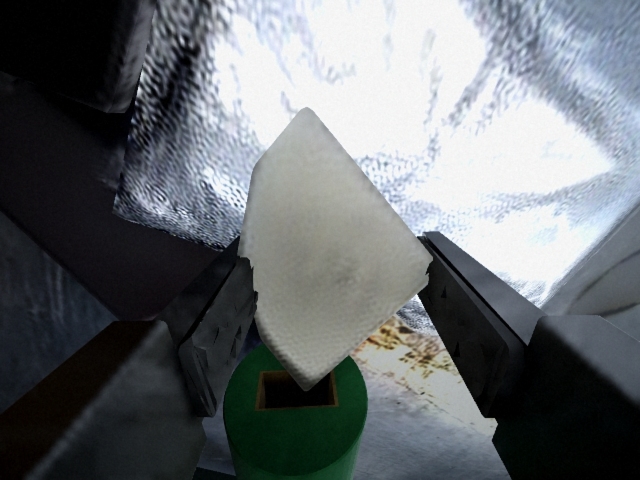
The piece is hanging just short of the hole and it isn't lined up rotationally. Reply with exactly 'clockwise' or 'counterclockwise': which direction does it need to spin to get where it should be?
counterclockwise

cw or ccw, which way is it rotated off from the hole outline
cw

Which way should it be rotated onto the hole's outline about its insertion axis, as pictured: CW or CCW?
CCW

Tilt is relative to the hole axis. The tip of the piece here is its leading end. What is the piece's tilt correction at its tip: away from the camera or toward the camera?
The tip needs 4° away from the camera.

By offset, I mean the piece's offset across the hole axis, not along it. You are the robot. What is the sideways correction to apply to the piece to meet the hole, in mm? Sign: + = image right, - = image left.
-3 mm

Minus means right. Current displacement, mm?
-3 mm

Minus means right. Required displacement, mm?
3 mm
